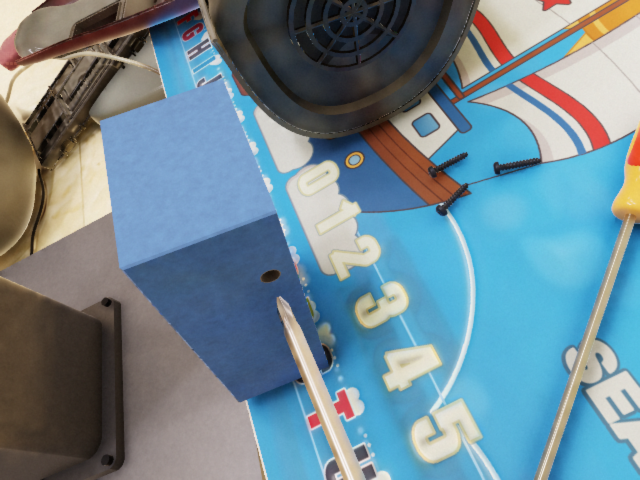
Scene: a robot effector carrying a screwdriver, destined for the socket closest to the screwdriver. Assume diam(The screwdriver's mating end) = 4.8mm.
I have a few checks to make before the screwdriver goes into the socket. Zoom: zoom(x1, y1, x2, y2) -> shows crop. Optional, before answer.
zoom(210, 250, 360, 400)
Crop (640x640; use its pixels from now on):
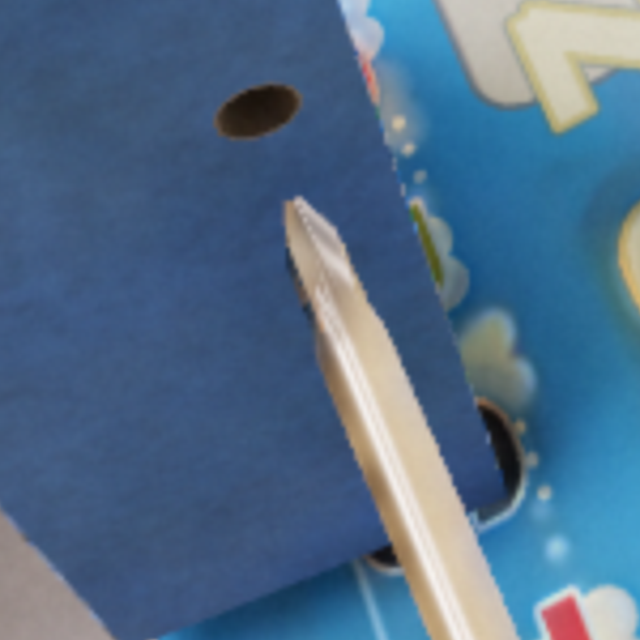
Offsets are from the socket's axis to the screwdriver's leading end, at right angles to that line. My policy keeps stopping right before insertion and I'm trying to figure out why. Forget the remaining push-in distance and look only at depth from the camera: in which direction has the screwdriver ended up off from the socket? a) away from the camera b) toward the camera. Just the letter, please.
a
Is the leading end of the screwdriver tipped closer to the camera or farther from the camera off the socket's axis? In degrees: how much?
closer, 5°
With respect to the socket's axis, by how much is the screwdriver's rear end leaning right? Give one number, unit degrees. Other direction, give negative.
3
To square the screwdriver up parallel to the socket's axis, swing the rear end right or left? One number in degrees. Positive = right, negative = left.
-3
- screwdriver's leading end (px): (291, 202)
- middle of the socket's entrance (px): (258, 112)
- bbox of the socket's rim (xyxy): [217, 85, 298, 137]
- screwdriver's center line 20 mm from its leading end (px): (406, 476)
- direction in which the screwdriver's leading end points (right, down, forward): [-0.39, -0.78, 0.50]
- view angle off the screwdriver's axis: 64°
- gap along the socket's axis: 4.7 mm
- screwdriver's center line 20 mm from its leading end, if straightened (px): (388, 472)
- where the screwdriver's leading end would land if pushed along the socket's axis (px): (271, 145)
